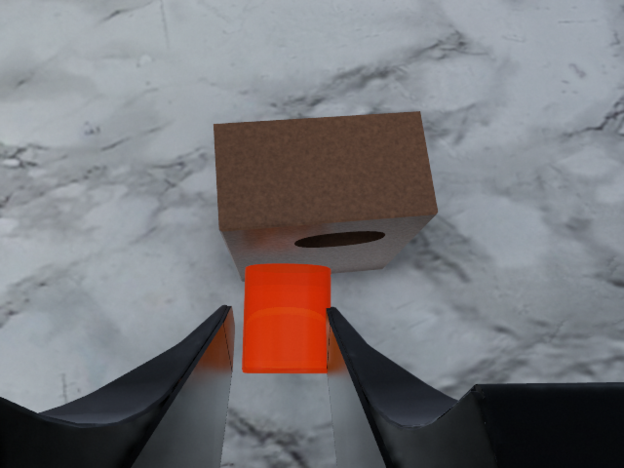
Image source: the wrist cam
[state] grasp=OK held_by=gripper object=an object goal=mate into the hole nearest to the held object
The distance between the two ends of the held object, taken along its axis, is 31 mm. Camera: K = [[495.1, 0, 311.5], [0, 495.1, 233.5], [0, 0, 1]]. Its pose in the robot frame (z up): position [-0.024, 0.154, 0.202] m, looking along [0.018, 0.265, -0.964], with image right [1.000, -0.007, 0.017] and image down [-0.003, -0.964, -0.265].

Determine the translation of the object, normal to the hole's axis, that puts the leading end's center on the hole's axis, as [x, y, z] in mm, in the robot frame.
[16.3, 1.5, 3.8]
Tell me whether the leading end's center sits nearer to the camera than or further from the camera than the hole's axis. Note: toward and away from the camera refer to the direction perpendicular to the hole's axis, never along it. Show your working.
Leading end at (288, 268), hole at (339, 239)
Gap along the axis ≈ 6.5 mm
Pushed straight in, it lands at (286, 247)
Its miss has a component of 2.4 px further from the camera
Scale that way ≈ 0.79 px/mm
Offset = 2.4 / 0.79 = 3.0 mm
=> further
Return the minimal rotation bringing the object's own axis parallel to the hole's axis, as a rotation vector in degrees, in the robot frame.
[0, 0, 6]
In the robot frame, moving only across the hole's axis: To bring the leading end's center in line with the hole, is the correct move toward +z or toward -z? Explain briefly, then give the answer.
Move to the right ≈ 16.6 mm, along [0.99, 0.09, 0.04]
Move further from the camera ≈ -3.1 mm, along [0.04, 0.00, -1.00]
z: 16.6 × 0.04 + -3.1 × -1.0 = 3.8 mm
=> +z
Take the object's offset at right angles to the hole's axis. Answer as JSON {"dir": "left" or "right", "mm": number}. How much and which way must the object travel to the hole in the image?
{"dir": "right", "mm": 16.6}
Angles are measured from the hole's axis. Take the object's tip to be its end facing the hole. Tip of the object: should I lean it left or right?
Left.
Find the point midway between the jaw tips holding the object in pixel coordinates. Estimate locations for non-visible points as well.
(287, 303)
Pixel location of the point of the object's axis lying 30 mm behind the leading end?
(286, 370)
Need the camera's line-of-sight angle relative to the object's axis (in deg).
78°
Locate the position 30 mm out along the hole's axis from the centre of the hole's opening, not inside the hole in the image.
(352, 340)
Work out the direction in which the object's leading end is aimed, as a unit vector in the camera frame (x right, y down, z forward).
[0.01, -0.96, 0.27]
